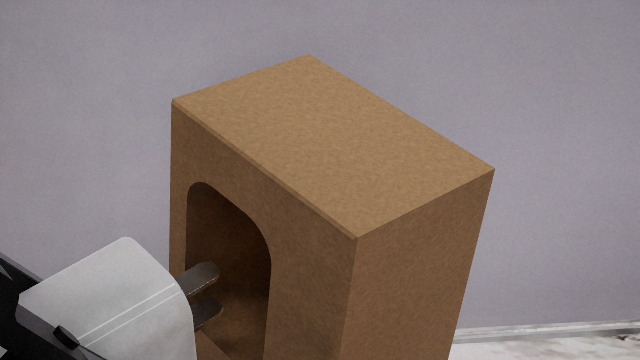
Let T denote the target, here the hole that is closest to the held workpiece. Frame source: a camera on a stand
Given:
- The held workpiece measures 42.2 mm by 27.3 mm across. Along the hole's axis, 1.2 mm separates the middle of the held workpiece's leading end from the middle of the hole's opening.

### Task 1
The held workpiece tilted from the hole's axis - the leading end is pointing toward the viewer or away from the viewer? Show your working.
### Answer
If it were straight, the held workpiece would be seen about 62° from end-on
It's seen about 68° from end-on
Its rear end leans 68 - 62 = 6° away from the viewer, so its leading end points toward the viewer
Answer: Toward

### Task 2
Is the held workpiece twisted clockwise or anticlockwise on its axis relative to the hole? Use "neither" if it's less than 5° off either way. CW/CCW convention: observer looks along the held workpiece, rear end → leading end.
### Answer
neither

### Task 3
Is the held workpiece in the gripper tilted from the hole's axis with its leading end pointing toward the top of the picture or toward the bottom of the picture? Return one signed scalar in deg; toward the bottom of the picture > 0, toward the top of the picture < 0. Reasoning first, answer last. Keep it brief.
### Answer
Leading end at (217, 285)
30 mm back along its center line: (109, 352)
If it were straight, that would be at (107, 339)
The difference has a component of 12.8 px toward the bottom of the picture
At about 4.59 px/mm, that's 12.8 / 4.59 = 2.8 mm
Its rear end leans asin(2.8 / 30) = 5° that way, so its leading end points toward the top of the picture
Answer: -5

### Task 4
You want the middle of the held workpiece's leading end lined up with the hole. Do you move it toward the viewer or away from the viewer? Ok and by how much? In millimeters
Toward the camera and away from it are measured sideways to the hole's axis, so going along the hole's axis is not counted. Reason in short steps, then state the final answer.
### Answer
Leading end at (217, 285), hole at (224, 279)
Gap along the axis ≈ 1.2 mm
Pushed straight in, it lands at (222, 283)
Its miss has a component of 4.2 px away from the viewer
Scale that way ≈ 2.05 px/mm
Offset = 4.2 / 2.05 = 2.0 mm
Answer: Toward, 2.0 mm

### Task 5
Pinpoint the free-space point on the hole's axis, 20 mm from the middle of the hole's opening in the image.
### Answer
(153, 313)

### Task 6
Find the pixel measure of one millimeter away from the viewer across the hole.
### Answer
2.1

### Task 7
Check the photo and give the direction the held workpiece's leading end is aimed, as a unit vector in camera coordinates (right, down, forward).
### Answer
[0.74, -0.43, 0.51]

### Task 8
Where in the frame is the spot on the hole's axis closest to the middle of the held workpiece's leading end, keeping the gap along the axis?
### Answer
(220, 281)
